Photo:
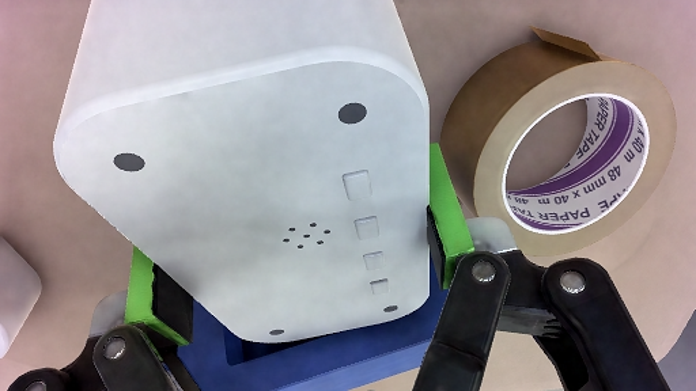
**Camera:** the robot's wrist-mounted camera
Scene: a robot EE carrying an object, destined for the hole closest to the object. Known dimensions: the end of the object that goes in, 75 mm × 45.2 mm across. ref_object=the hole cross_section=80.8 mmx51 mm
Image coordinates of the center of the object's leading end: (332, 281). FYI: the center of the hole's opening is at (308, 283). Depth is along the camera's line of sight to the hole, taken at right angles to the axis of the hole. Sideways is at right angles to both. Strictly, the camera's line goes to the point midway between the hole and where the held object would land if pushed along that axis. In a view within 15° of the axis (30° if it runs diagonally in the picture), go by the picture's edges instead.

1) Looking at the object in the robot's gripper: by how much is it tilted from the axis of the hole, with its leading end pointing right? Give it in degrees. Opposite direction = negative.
1

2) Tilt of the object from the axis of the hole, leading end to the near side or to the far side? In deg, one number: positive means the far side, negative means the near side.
1

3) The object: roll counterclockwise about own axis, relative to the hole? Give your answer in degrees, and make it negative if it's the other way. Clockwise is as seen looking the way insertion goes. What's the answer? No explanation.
-7

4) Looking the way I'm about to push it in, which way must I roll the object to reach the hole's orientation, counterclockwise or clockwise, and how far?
Counterclockwise, 7°.

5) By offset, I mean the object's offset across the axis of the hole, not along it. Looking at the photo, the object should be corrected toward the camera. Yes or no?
No

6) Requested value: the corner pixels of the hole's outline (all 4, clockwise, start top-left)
(215, 261), (378, 210), (415, 307), (227, 367)

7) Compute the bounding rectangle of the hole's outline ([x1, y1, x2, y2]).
[215, 210, 415, 367]

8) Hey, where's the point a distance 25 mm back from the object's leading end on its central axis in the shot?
(321, 256)

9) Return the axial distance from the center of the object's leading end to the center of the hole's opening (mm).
4.2 mm

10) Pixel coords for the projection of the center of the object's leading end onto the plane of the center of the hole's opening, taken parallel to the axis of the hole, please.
(333, 285)

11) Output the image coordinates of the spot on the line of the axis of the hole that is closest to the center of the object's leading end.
(307, 279)

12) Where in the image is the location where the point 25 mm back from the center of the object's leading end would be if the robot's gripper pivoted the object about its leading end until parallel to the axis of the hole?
(321, 255)
